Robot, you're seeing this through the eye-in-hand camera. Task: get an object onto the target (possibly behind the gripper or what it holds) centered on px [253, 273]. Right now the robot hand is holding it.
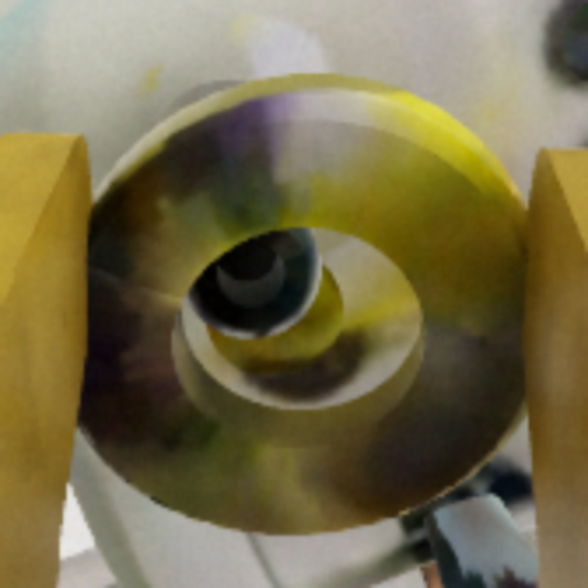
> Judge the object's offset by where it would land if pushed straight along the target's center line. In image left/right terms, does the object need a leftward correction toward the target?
Yes

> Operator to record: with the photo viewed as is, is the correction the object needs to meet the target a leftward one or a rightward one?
Leftward

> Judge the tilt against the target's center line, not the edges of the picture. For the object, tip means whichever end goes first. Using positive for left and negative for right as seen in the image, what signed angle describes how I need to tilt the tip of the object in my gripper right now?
9°

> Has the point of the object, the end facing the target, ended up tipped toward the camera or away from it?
Toward the camera

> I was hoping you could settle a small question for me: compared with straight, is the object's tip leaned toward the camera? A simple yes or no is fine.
Yes

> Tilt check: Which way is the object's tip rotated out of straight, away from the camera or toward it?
The tip is rotated 7° toward the camera.
